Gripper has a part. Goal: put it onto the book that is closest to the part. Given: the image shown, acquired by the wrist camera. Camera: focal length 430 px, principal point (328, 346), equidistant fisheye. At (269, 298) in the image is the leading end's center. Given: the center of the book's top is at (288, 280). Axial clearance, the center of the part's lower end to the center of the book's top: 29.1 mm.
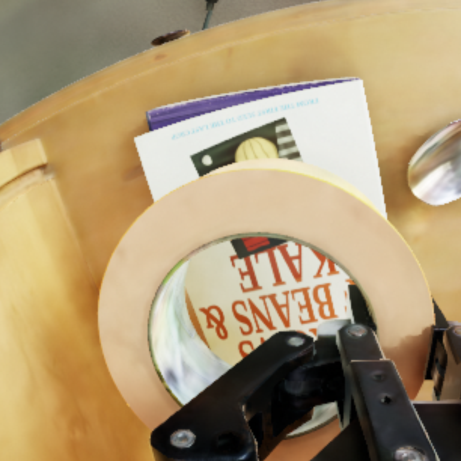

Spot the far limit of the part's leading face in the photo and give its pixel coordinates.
(254, 408)

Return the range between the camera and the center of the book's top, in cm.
21.3 cm

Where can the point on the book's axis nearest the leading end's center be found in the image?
(285, 308)

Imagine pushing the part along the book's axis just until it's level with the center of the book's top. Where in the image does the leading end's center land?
(275, 271)

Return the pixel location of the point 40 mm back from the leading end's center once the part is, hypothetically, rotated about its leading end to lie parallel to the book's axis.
(259, 350)

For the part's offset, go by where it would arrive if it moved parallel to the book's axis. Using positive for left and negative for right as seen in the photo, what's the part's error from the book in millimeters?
+7 mm

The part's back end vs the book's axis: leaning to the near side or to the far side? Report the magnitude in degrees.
near side, 5 deg

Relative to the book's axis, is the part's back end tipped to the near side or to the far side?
near side

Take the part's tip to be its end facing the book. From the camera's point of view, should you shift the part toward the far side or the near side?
The far side

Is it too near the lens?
Yes
